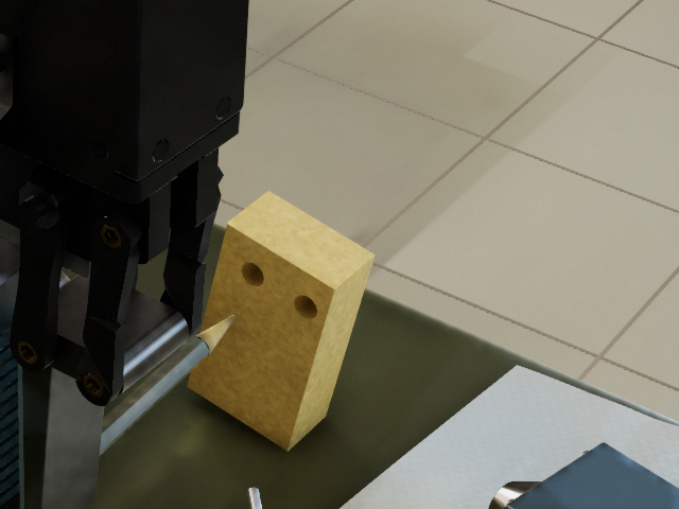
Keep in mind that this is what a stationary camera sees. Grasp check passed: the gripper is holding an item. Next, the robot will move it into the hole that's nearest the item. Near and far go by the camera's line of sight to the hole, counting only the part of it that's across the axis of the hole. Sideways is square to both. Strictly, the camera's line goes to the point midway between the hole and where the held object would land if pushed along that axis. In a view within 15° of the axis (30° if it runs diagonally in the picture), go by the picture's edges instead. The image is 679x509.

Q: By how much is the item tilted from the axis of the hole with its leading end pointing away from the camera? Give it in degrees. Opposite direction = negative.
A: -5
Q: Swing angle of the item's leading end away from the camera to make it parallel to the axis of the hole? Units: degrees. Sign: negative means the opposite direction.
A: 5
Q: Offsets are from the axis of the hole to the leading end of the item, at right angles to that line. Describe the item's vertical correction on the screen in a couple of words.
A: Move it up
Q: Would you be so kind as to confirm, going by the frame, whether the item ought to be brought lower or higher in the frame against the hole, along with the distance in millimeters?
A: Higher, 6 mm
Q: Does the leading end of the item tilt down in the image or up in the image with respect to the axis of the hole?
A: up
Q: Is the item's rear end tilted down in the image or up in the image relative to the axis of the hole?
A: down
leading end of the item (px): x=234, y=316
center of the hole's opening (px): x=252, y=274
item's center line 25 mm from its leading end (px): x=182, y=364
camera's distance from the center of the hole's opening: 66.9 cm
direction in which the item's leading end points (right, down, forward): [0.56, -0.52, 0.64]
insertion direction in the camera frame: [0.54, -0.45, 0.71]
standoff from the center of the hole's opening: 13 mm
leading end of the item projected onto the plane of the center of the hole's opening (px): x=260, y=294
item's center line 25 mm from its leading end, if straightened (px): x=183, y=357
